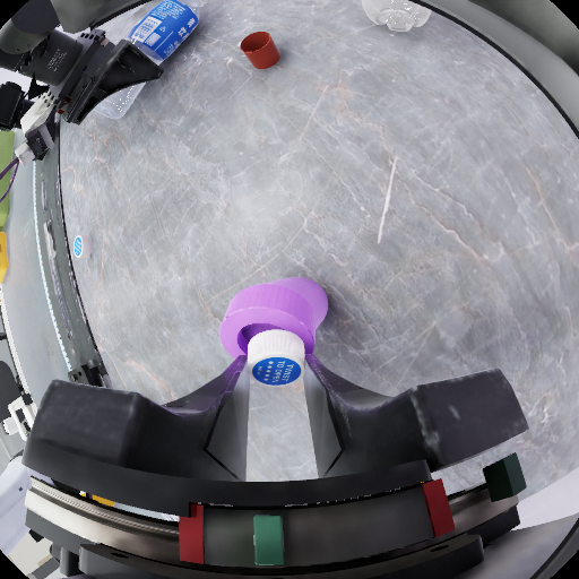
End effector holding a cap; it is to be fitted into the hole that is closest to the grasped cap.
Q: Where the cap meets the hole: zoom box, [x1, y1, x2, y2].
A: [200, 290, 340, 430]
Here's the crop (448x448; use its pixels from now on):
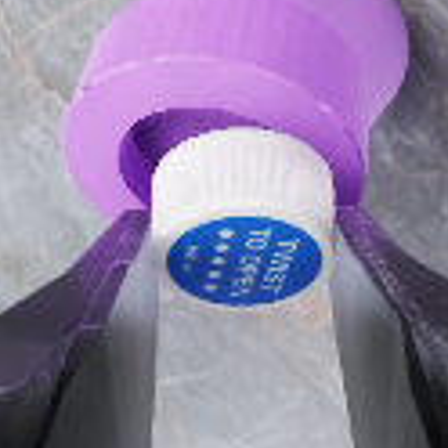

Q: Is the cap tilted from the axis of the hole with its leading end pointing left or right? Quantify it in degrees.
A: 9° left

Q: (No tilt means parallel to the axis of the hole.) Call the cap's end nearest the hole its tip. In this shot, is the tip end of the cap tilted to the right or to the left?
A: It's tilted to the left.

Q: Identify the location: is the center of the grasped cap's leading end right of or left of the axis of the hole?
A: right
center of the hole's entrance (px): (210, 175)
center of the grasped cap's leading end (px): (242, 190)
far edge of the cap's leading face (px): (230, 243)
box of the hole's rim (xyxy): [117, 106, 304, 233]
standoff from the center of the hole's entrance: 2.5 mm
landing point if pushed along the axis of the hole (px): (244, 179)
